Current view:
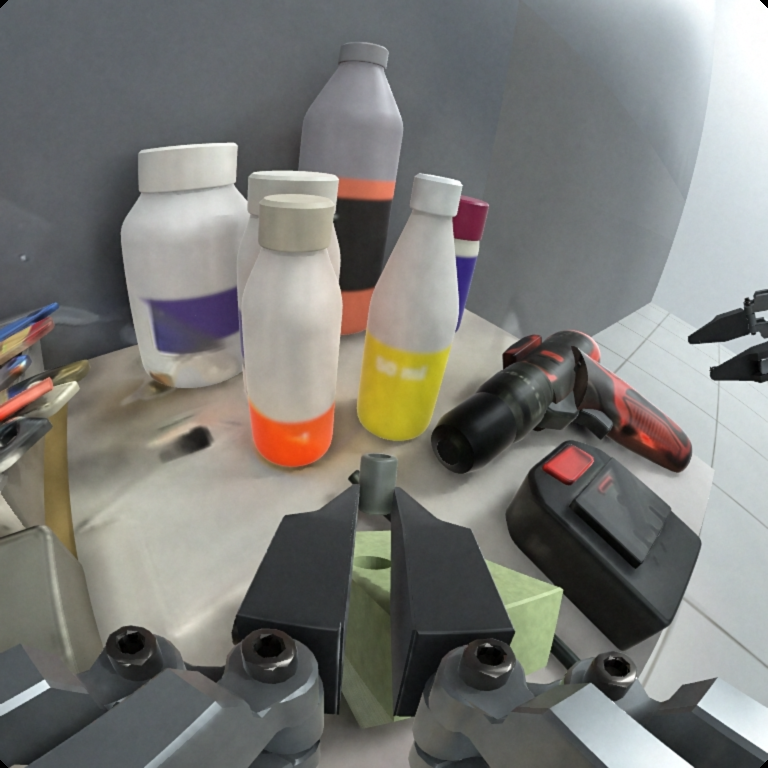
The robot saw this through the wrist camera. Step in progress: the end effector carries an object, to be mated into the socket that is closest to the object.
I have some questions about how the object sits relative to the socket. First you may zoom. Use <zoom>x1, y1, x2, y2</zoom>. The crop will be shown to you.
<zoom>260, 410, 480, 630</zoom>
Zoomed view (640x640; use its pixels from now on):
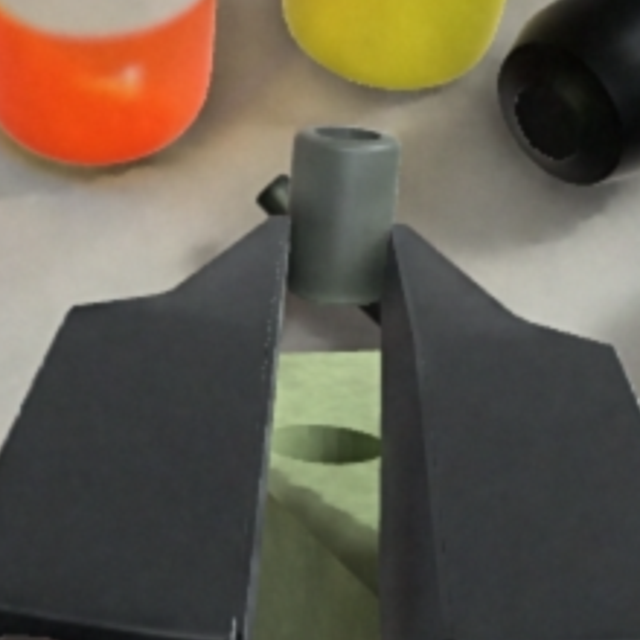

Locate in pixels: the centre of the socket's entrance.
[324, 443]

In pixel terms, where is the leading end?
[334, 290]

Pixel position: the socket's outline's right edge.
[387, 447]

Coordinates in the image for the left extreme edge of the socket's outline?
[261, 438]

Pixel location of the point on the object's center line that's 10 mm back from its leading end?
[343, 185]

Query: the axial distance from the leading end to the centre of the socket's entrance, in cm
1.7 cm

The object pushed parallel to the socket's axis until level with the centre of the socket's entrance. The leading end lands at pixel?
[321, 460]

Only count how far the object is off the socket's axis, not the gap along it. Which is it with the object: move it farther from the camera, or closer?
Move it farther from the camera, 5 mm.

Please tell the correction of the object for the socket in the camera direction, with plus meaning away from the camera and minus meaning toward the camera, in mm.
+5 mm

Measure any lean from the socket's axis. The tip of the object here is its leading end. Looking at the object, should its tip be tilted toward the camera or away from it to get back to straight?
toward

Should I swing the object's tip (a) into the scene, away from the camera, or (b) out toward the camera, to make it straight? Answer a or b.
b

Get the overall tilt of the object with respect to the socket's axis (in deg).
9°
